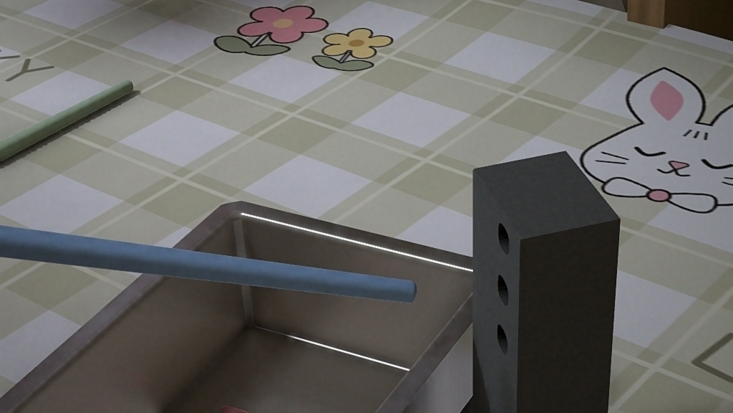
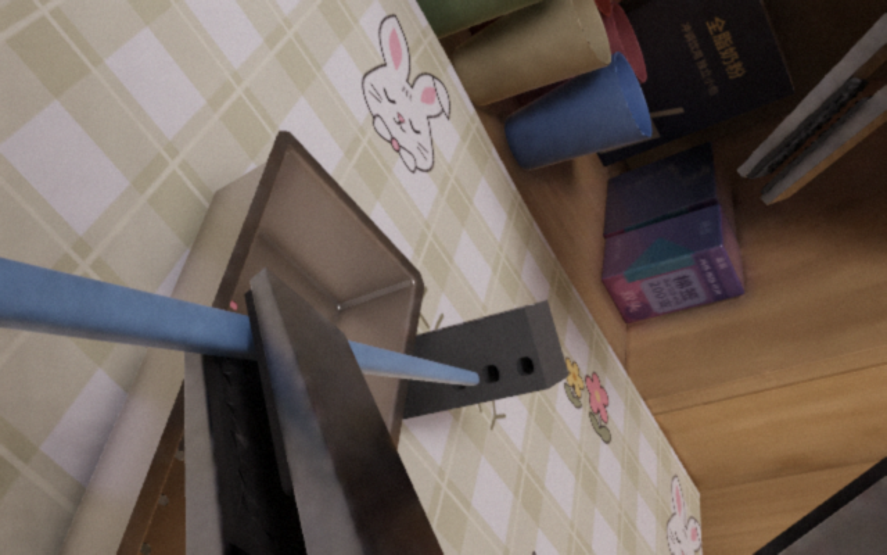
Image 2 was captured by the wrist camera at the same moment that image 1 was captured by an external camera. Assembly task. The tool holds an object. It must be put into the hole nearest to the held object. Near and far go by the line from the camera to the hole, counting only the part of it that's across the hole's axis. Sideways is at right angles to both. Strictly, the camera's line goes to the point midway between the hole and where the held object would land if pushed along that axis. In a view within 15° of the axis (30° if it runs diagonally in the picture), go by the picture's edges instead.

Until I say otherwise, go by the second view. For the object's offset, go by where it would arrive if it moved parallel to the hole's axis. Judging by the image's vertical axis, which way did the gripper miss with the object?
Up

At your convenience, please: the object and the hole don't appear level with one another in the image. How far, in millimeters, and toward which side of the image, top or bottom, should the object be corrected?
Toward the bottom, 1.2 mm

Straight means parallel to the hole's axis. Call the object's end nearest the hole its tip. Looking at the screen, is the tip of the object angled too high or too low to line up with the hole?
Too low

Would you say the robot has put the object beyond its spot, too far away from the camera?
No

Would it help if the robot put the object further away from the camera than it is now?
Yes

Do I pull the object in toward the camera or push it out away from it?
Push it out away from the camera, 3.7 mm.

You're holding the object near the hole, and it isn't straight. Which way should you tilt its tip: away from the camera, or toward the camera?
toward

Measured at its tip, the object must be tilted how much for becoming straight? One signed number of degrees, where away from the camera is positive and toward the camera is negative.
-16°
